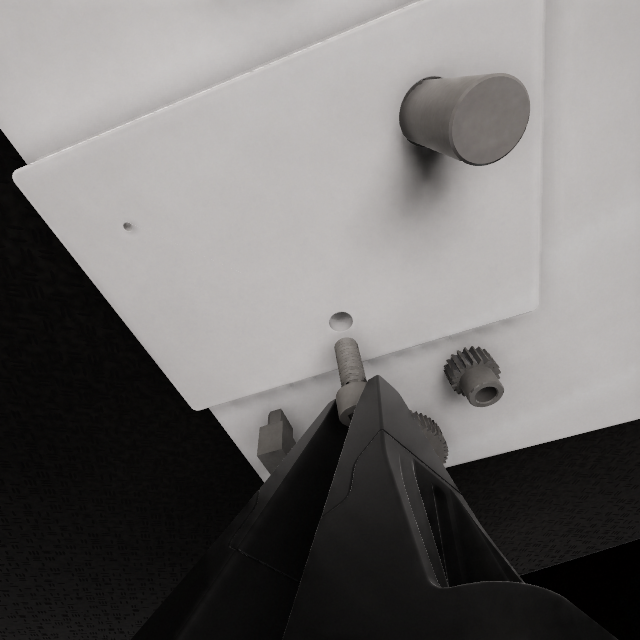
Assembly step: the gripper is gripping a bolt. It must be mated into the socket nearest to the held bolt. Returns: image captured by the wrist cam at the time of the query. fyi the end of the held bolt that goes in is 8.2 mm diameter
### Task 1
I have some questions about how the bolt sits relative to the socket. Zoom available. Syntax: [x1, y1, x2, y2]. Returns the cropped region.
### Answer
[230, 290, 390, 450]
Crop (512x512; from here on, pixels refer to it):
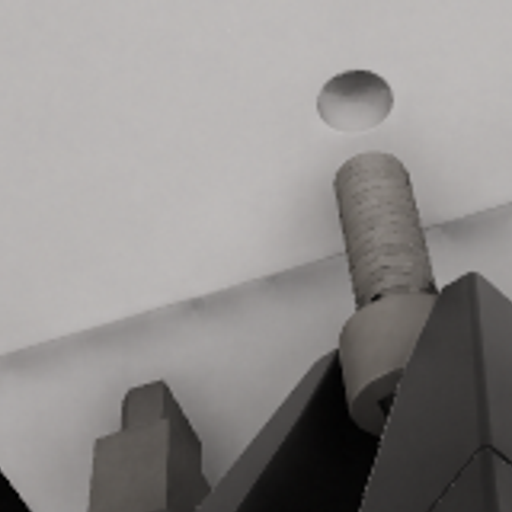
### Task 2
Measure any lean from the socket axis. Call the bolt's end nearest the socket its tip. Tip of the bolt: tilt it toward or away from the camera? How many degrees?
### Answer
Away, 10°
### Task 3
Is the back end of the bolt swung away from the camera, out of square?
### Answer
Yes
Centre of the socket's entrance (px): [355, 103]
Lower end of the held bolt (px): [370, 177]
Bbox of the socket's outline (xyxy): [317, 71, 392, 133]
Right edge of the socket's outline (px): [392, 95]
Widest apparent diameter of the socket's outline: 75 px
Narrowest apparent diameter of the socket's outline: 61 px
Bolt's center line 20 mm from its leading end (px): [403, 329]
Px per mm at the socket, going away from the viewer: 6.9
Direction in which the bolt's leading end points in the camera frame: [-0.10, -0.67, 0.73]
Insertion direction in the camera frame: [-0.07, -0.54, 0.84]
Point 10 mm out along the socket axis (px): [365, 151]
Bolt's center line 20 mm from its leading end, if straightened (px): [397, 305]
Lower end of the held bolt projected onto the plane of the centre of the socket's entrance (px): [355, 103]
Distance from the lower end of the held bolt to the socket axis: 0 mm
